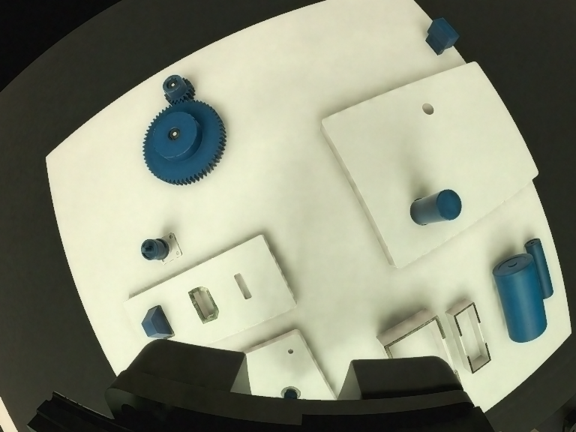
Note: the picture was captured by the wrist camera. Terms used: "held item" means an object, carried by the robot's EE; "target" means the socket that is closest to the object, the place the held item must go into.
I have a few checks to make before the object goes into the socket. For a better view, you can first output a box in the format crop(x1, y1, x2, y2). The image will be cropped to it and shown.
crop(240, 330, 340, 430)
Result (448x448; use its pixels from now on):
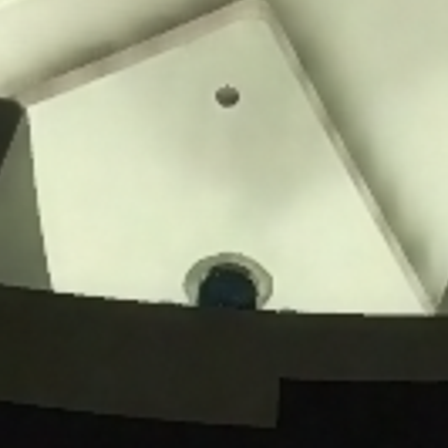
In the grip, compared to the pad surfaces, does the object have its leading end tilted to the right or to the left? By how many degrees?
Can't tell exactly from this view: somewhere between 6° left and 24° right. I'd look again from closer, or from another side.
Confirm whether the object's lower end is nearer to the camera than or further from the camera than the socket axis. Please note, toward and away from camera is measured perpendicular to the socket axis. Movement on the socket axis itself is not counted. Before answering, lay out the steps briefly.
Leading end at (227,293), socket at (229,287)
Gap along the axis ≈ 14.3 mm
Pushed straight in, it lands at (231,245)
Its miss has a component of 41.9 px nearer to the camera
Scale that way ≈ 5.52 px/mm
Offset = 41.9 / 5.52 = 7.6 mm
Answer: nearer
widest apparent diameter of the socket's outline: 60 px
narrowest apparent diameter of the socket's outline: 48 px
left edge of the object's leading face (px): (197,290)
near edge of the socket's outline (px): (231,262)
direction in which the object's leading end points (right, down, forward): [0.04, 0.16, 0.99]
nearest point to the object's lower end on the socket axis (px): (225,336)
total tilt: 4°
